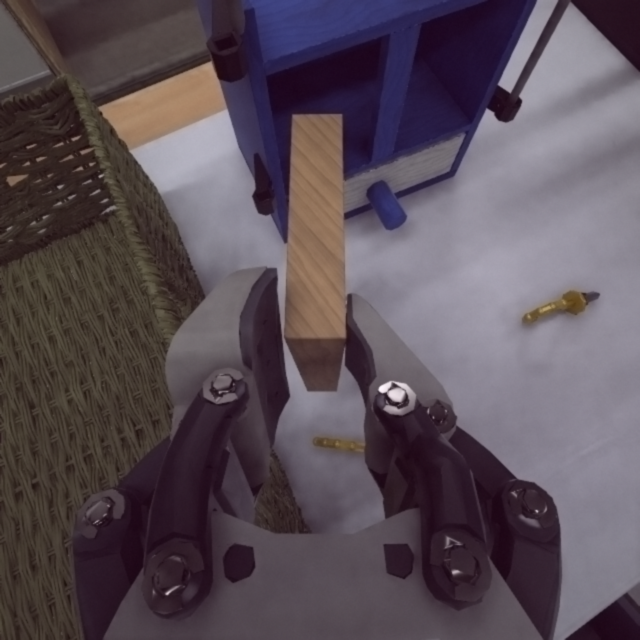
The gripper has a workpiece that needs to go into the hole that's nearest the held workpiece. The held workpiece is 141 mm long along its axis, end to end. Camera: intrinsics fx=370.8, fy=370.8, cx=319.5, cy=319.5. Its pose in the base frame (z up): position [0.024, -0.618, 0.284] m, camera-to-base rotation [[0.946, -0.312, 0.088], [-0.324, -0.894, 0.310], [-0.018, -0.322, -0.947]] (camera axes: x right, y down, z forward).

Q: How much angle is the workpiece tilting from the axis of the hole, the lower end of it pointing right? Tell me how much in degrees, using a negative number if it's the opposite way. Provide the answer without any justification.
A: -2
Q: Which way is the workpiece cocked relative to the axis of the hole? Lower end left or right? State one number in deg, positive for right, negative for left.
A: -2
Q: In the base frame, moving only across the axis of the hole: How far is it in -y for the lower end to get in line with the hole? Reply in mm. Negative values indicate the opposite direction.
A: -0.9
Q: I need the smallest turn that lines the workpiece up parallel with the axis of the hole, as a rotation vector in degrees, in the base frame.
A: [7, -3, 0]
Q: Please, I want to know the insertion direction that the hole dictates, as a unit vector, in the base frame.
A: [0.00, 0.00, -1.00]
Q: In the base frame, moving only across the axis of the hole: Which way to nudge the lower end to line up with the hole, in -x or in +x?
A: -x
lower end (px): [239, 33]
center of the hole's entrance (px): [224, 41]
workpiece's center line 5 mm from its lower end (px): [236, 18]
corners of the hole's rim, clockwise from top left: [212, 38], [230, 32], [236, 45], [218, 50]
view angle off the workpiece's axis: 65 degrees
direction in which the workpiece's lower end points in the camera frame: [0.02, 0.44, 0.90]
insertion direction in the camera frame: [0.02, 0.32, 0.95]
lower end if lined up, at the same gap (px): [223, 35]
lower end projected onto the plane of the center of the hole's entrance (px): [241, 39]
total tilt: 8 degrees
